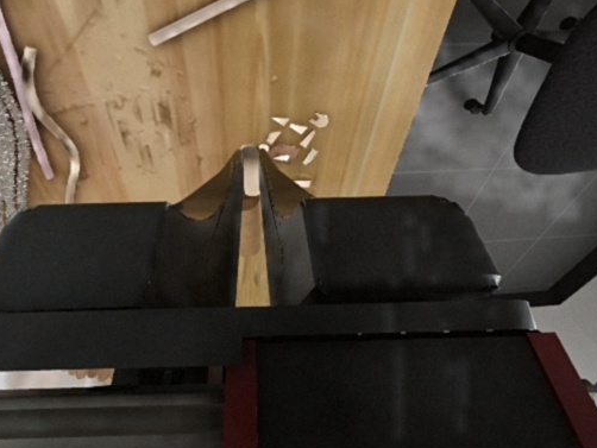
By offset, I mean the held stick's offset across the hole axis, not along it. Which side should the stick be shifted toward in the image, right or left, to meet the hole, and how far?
Left, 6.4 mm
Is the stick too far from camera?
No
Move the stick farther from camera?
Yes
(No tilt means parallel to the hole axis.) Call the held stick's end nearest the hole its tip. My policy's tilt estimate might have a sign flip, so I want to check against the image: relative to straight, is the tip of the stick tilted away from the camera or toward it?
The tip is tilted away from the camera.
